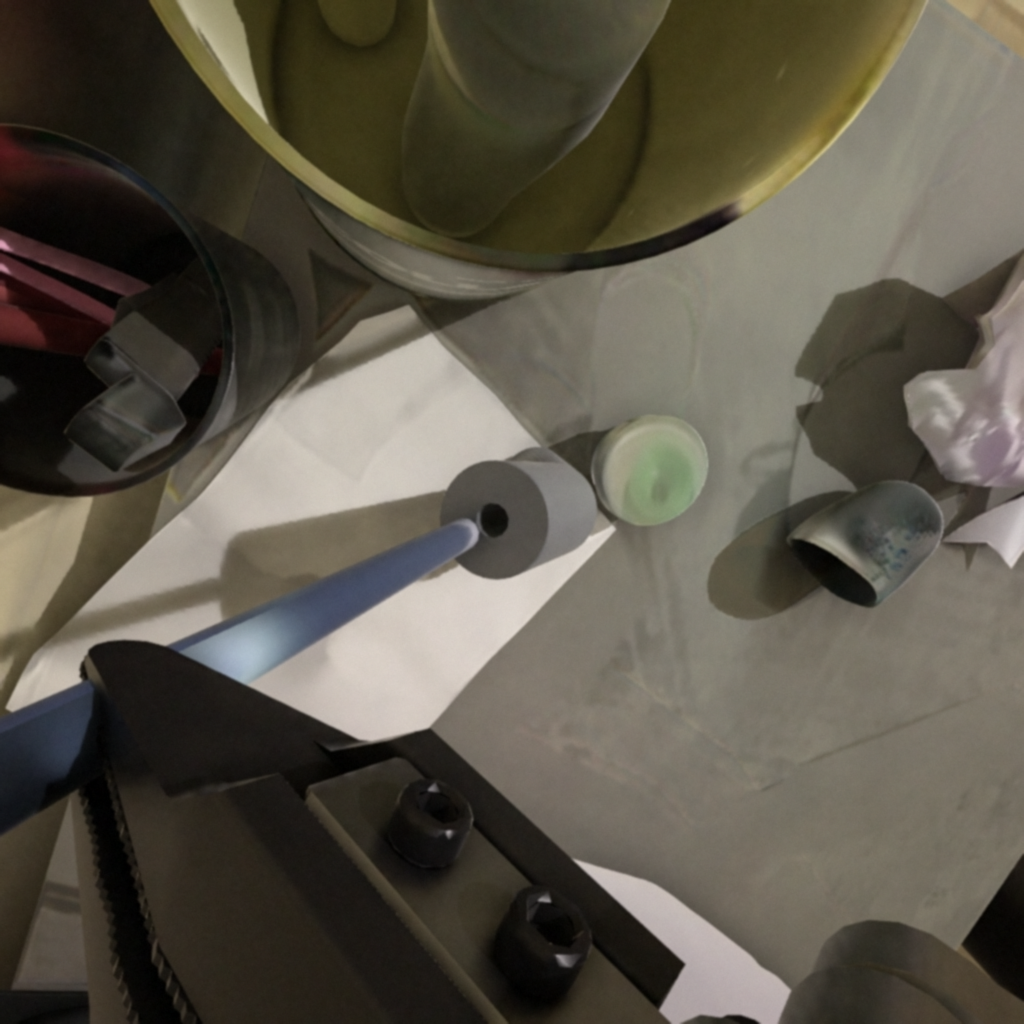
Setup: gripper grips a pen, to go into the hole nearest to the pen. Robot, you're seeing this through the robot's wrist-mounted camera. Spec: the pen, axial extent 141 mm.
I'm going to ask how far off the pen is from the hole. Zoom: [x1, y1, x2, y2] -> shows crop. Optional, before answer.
[400, 480, 560, 640]
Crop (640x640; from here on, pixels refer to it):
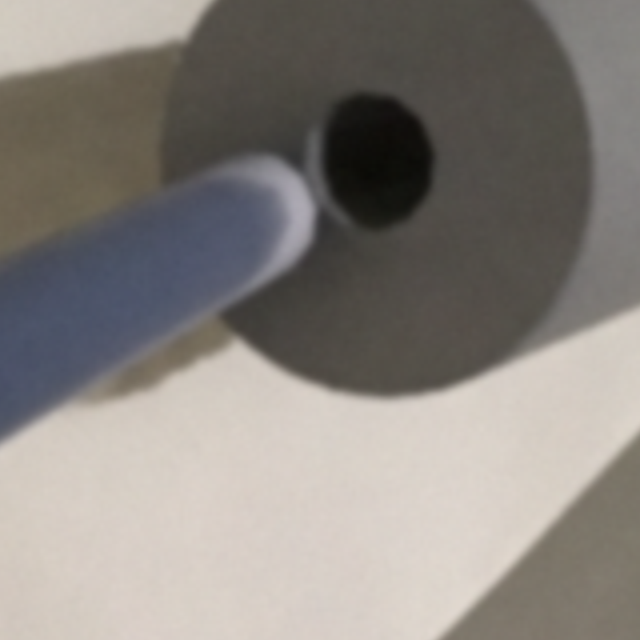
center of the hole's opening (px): (369, 161)
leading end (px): (258, 213)
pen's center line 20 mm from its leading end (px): (165, 261)
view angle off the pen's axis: 19°
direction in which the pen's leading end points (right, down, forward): [0.22, -0.12, 0.97]
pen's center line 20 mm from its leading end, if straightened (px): (121, 242)
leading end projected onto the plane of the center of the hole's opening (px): (268, 210)
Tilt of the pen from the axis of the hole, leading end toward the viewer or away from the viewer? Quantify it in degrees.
7° away
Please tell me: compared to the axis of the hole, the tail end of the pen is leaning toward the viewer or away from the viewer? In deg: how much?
7° toward
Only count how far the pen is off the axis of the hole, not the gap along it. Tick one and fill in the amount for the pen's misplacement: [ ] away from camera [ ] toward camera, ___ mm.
Away from camera, 8.3 mm
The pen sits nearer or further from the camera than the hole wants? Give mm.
Further, 8.3 mm.
